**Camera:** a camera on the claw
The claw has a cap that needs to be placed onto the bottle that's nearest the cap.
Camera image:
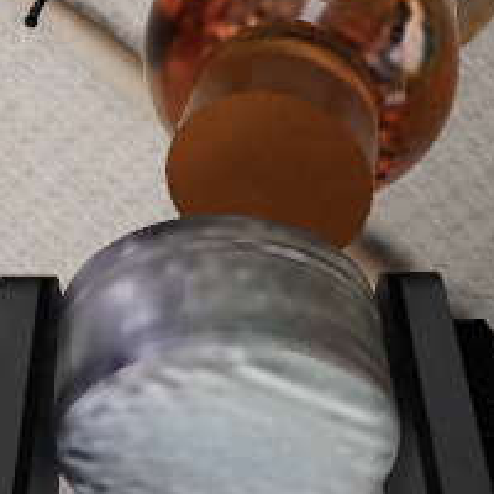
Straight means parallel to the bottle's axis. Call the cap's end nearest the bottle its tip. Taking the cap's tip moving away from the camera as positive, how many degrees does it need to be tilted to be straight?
5°
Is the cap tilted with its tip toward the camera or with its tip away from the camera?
It's tilted 5° with its tip toward the camera.
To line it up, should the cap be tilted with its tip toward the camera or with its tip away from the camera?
Tilt it 5° with its tip away from the camera.
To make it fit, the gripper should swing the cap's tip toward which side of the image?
Right
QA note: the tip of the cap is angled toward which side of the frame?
Left
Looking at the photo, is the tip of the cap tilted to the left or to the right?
To the left.
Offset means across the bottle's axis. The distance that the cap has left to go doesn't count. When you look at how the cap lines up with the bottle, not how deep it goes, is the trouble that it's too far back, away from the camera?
No
